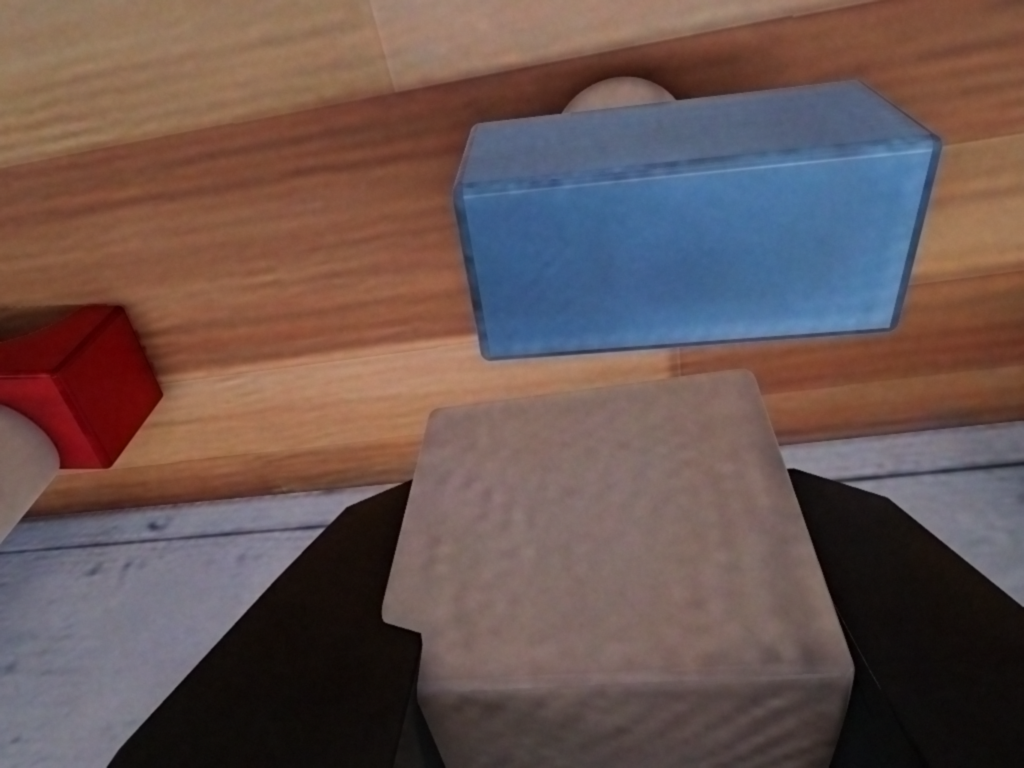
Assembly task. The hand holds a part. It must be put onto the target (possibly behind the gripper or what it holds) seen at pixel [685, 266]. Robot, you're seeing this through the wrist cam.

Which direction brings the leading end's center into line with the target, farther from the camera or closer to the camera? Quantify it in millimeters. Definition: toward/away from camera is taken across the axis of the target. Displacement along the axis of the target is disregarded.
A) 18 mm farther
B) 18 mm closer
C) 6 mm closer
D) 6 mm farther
C
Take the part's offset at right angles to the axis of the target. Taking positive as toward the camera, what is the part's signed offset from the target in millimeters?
-6 mm
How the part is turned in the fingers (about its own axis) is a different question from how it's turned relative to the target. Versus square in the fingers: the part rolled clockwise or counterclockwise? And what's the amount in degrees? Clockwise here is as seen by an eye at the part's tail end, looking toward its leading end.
6° counterclockwise
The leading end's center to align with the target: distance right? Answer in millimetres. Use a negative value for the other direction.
+14
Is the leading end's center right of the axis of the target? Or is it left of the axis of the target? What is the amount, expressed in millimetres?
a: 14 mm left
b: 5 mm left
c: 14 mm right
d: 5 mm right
a
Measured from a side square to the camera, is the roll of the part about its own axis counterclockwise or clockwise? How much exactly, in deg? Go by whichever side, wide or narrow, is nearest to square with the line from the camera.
6° counterclockwise
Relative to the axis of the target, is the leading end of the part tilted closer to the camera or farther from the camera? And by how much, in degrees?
1° closer
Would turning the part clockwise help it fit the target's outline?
Yes.
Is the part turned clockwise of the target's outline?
No.
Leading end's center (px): [604, 493]
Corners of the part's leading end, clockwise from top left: [427, 405], [752, 362], [754, 568], [498, 588]
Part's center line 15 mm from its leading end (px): [611, 622]
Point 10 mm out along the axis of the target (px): [697, 304]
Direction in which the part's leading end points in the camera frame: [0.07, -0.62, 0.78]
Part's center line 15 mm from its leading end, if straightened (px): [613, 620]
